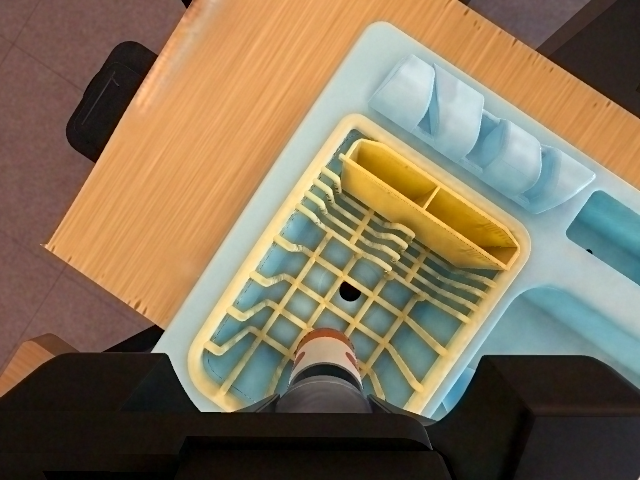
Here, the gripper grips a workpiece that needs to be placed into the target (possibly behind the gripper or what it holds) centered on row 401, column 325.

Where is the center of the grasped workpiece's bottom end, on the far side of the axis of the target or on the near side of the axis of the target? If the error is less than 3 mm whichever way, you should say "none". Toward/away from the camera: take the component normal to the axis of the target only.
near side
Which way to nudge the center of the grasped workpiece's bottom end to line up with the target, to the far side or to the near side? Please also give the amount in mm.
9 mm to the far side
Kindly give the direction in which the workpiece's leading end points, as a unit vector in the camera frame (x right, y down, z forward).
[0.00, -0.24, 0.97]
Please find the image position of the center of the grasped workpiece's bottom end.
[323, 412]
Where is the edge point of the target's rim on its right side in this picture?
[363, 402]
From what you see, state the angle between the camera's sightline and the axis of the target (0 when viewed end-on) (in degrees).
31
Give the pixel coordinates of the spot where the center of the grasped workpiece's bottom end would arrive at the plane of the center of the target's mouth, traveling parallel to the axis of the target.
[324, 385]
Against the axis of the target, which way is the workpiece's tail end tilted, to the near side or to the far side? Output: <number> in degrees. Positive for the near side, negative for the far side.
-12
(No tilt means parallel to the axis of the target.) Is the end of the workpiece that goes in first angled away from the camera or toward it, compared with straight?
toward
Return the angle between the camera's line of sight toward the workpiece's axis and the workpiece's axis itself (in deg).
45
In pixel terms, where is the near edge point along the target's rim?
[326, 363]
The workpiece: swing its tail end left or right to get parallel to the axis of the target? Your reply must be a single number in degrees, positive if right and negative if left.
-2
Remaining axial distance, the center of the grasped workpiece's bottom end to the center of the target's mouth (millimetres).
23 mm
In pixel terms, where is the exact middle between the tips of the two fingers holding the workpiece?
[320, 401]
